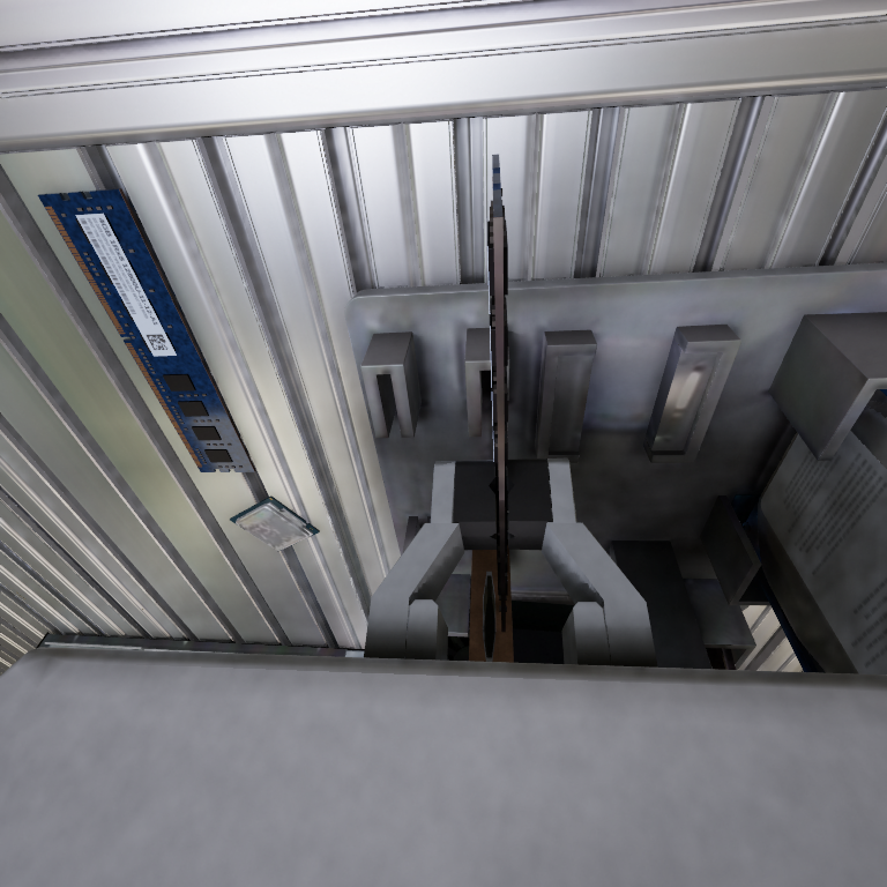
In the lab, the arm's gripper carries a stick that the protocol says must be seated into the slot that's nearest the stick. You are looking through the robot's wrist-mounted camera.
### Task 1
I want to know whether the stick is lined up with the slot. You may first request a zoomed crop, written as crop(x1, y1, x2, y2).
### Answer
crop(290, 230, 780, 720)
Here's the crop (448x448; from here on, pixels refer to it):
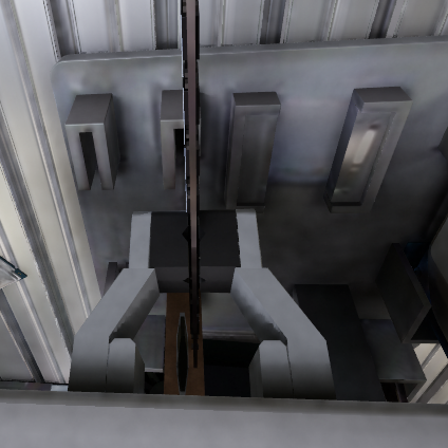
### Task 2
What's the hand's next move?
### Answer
Tilt the stick's tail end 3° away from the camera, pivoting on its leading end. Move the stick 4.8 mm left and 6.5 mm toward the camera. Then push it straight in.
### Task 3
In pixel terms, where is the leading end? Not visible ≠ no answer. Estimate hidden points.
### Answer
[194, 329]
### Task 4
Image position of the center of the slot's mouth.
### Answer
[182, 351]
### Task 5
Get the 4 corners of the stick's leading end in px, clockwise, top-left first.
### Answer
[192, 296], [195, 296], [197, 368], [193, 368]
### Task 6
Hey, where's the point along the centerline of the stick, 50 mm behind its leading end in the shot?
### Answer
[193, 251]
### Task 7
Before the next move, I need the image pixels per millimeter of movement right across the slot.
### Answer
2.6
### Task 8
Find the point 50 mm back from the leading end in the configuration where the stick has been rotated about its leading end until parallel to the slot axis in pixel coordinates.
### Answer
[195, 243]
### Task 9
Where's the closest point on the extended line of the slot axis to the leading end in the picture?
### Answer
[182, 345]
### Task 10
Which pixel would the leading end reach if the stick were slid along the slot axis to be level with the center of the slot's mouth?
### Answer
[194, 336]
